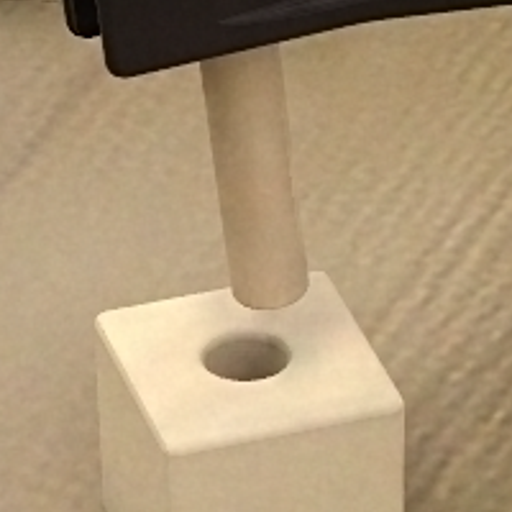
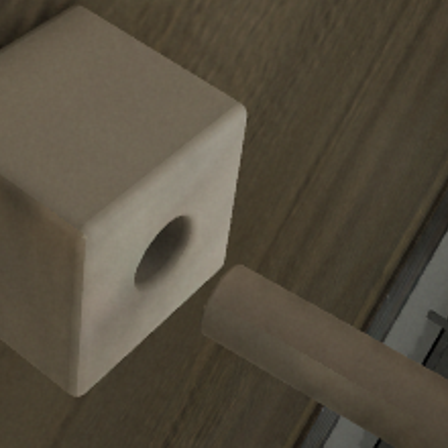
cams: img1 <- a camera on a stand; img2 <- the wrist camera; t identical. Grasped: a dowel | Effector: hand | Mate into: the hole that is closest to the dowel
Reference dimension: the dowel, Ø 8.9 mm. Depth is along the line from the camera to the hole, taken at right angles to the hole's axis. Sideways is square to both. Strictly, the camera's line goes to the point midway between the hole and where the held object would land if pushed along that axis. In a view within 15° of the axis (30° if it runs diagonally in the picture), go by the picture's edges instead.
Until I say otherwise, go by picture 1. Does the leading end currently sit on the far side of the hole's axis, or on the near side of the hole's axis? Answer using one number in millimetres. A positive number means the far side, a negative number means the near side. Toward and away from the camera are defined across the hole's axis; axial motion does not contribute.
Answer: -1.8
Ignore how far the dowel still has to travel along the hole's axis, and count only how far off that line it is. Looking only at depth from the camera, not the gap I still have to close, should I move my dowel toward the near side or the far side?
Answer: Toward the far side.
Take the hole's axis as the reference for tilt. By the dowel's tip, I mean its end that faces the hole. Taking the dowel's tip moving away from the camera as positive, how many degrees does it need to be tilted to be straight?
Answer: -2°
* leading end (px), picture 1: x=270, y=288
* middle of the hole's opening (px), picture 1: x=245, y=352
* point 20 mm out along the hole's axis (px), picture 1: x=242, y=204
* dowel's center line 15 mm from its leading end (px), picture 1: x=255, y=178
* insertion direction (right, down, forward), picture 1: [0.03, 0.83, 0.56]
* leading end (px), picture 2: x=219, y=297
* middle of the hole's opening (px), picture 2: x=166, y=254
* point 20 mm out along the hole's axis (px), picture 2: x=301, y=349
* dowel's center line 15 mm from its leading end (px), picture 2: x=335, y=363
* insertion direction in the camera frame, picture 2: [-0.79, -0.47, 0.40]
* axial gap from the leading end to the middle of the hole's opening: 9.8 mm
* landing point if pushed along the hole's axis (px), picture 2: x=154, y=251
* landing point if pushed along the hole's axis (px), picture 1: x=272, y=360
